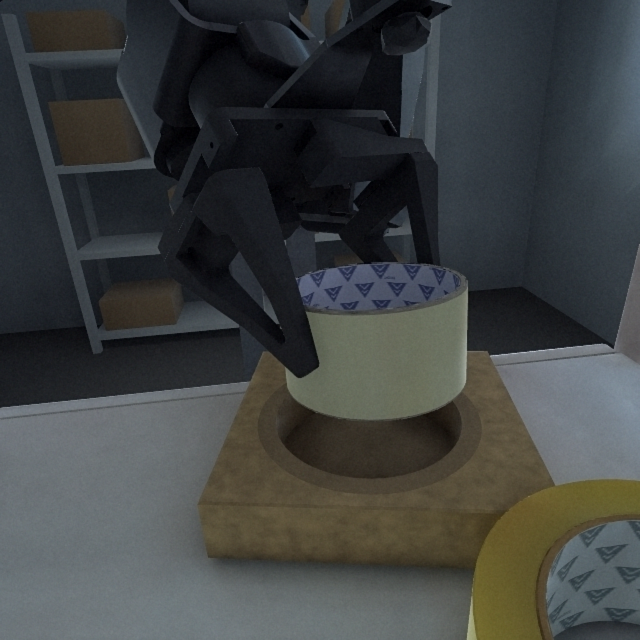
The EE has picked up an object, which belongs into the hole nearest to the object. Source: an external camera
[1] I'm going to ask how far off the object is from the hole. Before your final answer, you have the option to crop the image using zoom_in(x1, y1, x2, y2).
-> zoom_in(220, 200, 540, 520)
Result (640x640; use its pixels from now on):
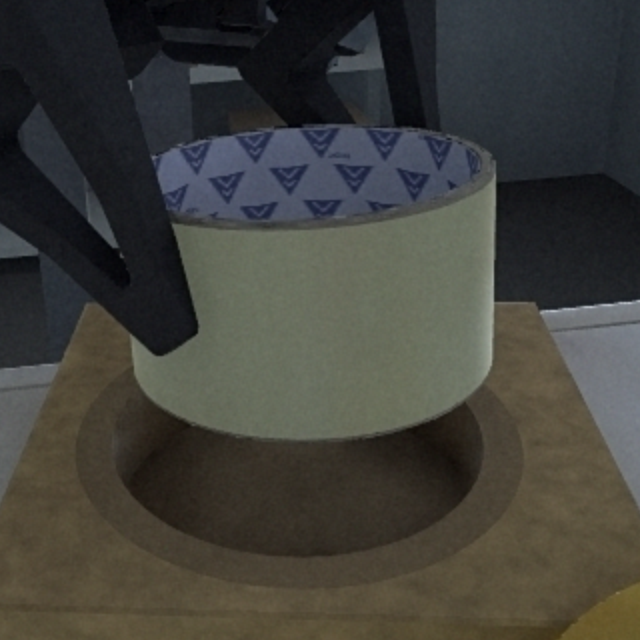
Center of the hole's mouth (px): (293,428)
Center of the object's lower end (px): (309,351)
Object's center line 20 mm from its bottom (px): (305,272)
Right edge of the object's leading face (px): (489,345)
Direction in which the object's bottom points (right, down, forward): [0.08, 0.94, 0.32]
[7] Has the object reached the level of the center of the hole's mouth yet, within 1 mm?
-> No
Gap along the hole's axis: 17.5 mm
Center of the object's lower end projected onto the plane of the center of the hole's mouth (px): (309,414)
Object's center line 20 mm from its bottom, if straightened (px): (308,274)
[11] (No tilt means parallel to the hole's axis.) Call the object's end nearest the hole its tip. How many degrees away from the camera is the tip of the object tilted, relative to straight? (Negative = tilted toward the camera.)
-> -4°
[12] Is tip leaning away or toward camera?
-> toward
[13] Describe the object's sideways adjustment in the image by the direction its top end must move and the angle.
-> Right, 2°
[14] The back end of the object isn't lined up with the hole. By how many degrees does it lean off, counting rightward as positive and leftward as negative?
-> -2°
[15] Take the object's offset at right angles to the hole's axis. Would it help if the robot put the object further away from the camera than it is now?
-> No
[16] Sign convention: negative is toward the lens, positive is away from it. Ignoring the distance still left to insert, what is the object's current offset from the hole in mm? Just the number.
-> 6.0
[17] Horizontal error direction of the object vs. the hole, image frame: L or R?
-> R
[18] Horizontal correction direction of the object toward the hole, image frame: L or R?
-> L
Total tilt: 5°
